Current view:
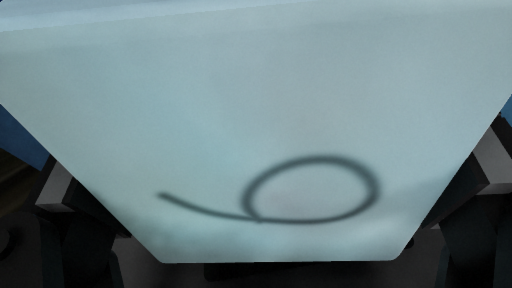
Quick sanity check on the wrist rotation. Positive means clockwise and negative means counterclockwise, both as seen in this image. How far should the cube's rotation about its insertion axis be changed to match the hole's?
-7°
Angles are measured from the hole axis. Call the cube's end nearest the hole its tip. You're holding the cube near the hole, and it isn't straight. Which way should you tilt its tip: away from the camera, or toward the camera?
away
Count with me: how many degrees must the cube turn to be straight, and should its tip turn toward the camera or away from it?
8 degrees, away from the camera.
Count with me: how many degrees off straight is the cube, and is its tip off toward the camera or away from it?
8 degrees, toward the camera.
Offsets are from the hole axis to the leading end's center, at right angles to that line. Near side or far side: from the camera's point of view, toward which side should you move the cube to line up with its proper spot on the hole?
Far side
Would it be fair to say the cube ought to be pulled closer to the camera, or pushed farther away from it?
pushed
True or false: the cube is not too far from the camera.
True
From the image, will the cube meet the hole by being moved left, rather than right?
No
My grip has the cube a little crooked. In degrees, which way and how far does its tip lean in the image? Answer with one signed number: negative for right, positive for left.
7°
